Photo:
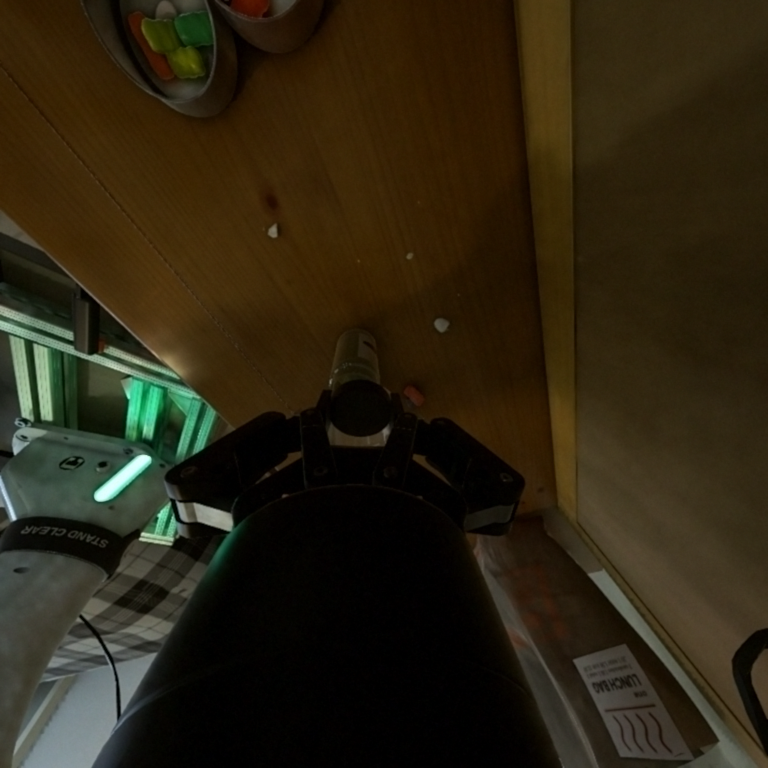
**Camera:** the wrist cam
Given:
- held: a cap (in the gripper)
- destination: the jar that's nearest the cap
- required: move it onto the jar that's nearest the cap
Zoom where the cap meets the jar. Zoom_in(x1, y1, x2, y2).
zoom_in(300, 320, 430, 450)
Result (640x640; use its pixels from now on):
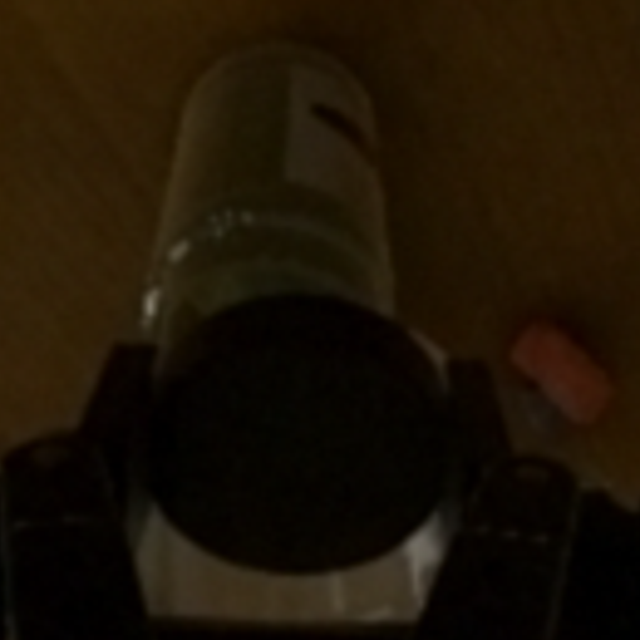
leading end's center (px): [300, 415]
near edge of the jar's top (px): [270, 257]
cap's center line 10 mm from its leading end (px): [297, 459]
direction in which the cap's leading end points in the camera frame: [-0.04, -0.57, 0.82]
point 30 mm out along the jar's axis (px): [259, 486]
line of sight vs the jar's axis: 36 degrees
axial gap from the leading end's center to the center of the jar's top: 16.1 mm
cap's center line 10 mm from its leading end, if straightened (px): [299, 458]
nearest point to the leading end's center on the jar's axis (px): [263, 424]
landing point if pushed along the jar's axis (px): [301, 352]

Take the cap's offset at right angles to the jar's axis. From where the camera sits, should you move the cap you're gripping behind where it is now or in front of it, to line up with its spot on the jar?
Behind

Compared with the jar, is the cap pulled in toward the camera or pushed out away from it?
Pulled in

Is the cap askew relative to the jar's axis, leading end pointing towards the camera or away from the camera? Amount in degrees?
towards, 1 degree
